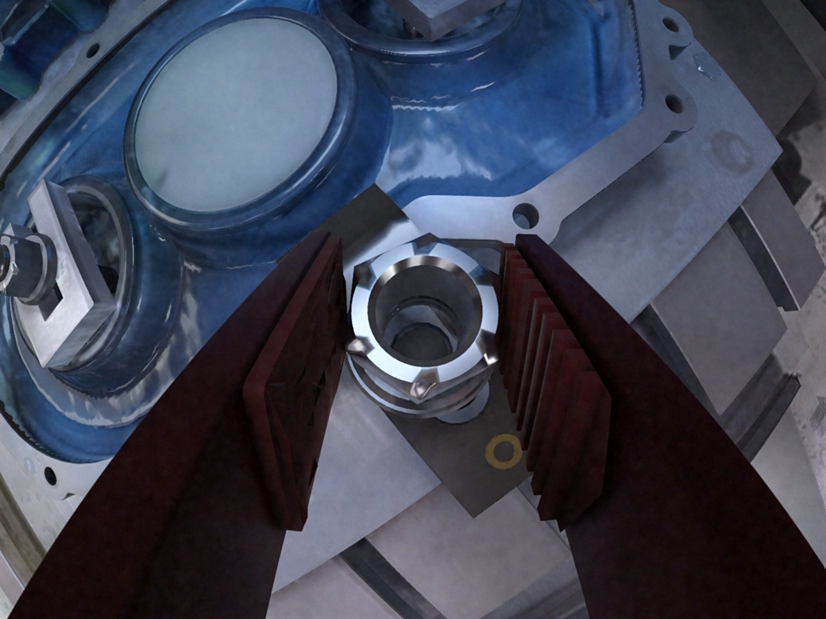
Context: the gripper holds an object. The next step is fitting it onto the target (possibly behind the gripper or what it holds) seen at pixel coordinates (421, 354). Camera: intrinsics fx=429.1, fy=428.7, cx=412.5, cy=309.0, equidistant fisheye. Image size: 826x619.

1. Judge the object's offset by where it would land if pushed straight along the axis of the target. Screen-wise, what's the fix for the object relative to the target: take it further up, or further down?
Take it further down on the screen.
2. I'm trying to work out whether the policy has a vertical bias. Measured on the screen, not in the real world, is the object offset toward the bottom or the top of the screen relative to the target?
Top
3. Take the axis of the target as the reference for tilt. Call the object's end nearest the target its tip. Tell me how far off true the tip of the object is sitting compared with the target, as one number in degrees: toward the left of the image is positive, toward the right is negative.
1.7°
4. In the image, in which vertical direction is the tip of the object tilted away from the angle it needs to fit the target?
Down
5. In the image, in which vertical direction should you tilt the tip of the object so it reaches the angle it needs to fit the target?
Up
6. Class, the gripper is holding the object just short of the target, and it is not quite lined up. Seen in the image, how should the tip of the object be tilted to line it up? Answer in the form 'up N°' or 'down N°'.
up 12.0°
